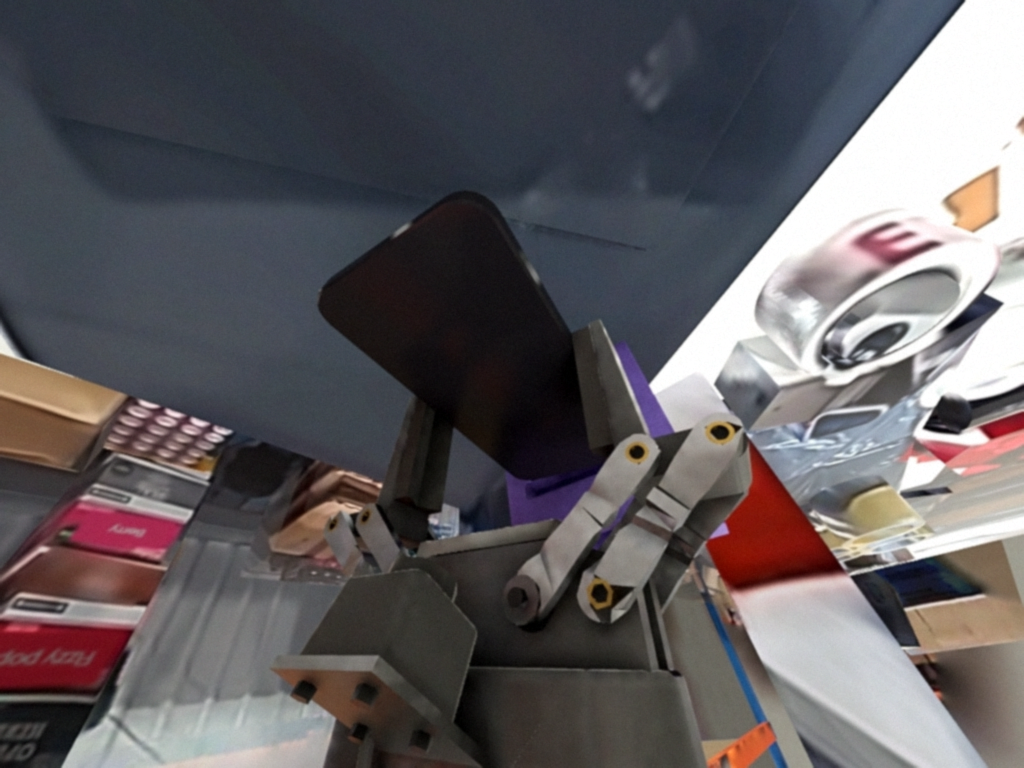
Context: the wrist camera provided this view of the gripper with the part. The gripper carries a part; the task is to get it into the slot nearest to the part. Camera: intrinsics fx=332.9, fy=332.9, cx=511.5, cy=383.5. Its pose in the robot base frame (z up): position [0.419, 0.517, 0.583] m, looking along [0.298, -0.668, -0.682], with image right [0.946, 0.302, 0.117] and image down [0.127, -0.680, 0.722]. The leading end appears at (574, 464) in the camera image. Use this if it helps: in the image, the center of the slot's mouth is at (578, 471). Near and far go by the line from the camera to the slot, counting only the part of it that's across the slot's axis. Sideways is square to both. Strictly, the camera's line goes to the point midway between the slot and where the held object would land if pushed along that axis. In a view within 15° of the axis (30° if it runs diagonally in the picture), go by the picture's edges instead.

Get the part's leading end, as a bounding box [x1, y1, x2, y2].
[529, 445, 627, 482]
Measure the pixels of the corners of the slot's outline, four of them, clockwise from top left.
(524, 484), (634, 440), (641, 457), (526, 500)
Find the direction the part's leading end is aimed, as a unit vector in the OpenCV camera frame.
[0.51, 0.60, 0.62]
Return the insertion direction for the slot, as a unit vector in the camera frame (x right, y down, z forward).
[0.52, 0.54, 0.66]
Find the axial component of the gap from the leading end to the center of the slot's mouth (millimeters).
9
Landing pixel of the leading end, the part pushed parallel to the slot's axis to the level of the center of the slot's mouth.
(580, 469)
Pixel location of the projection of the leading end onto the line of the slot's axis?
(572, 466)
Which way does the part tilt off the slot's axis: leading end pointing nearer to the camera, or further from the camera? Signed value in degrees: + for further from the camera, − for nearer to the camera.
-3
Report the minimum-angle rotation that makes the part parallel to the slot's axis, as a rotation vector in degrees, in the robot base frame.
[2, 3, 1]
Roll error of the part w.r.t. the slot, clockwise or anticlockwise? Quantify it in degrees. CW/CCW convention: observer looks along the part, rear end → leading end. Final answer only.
8° clockwise
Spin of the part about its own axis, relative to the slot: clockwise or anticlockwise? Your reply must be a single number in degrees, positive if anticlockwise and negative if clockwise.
-8
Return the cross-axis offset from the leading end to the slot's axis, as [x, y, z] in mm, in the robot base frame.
[-0.9, -1.1, 1.0]
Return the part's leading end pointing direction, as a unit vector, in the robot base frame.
[0.74, -0.67, 0.07]
